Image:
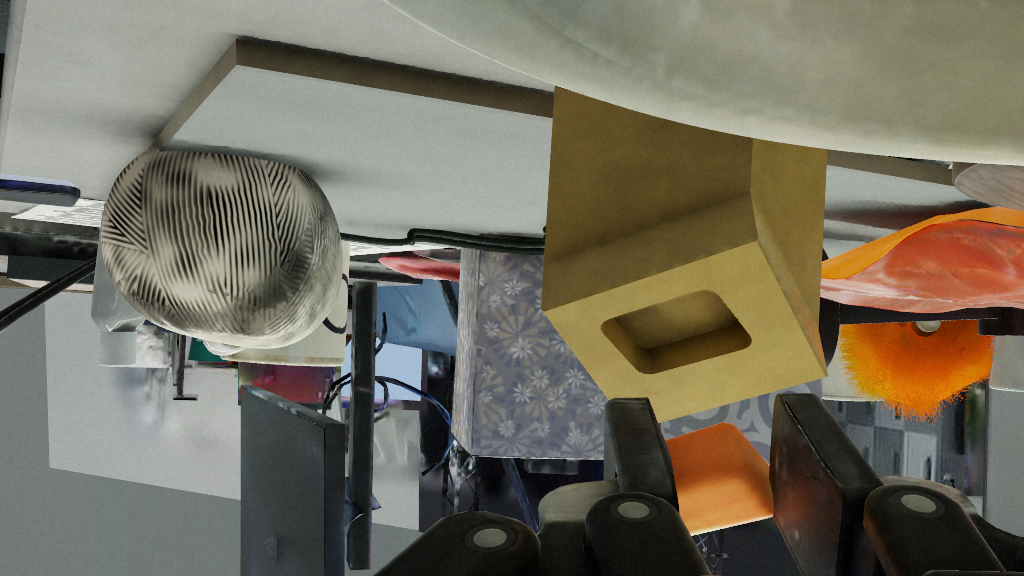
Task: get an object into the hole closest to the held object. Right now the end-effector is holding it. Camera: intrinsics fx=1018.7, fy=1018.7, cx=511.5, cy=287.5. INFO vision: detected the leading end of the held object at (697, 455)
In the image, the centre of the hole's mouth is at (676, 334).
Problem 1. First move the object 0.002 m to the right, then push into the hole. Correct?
Not yet. That move goes the wrong way. Swing the object's tail end 3.2 deg away from the viewer, pivoting on its leading end. Move the object 0.002 m to the left. Then slide it straight in.

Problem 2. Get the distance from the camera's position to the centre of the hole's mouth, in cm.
20.7 cm

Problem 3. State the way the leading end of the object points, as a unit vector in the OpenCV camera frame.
[0.06, -0.67, 0.74]

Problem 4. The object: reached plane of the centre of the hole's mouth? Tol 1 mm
No

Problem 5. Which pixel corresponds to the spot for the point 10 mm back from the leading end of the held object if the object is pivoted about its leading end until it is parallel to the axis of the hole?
(701, 503)

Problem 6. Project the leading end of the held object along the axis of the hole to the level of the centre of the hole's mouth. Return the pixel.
(687, 333)
